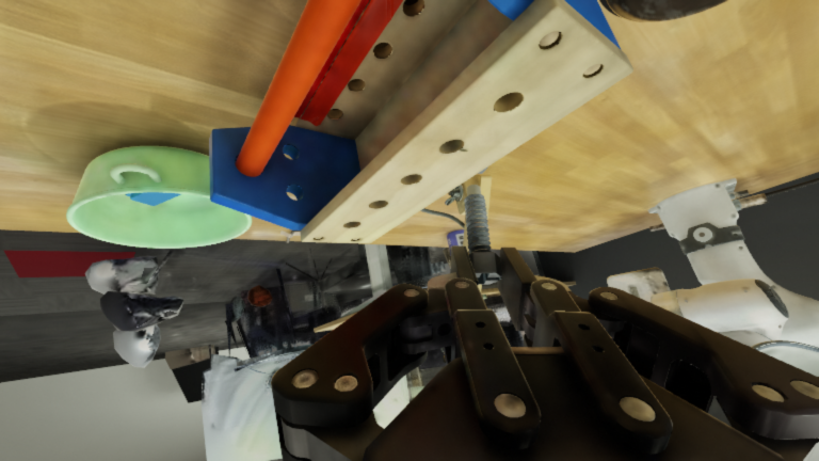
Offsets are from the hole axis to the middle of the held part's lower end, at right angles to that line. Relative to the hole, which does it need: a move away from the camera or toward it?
away
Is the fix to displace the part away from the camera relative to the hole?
Yes
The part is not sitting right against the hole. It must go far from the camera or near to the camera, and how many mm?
Far from the camera, by 1.9 mm.
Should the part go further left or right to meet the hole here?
left
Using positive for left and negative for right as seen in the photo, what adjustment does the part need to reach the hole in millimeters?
+5.6 mm
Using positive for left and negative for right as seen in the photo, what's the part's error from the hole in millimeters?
-5.6 mm
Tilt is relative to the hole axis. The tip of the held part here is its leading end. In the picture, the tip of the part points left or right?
right
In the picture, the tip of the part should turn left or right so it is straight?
left
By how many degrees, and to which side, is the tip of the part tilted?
8° to the right
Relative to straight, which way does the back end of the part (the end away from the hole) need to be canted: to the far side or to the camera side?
Far side
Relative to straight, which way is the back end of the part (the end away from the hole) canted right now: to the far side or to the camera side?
Camera side
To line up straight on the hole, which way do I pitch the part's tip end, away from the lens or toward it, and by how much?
Toward the lens, 11°
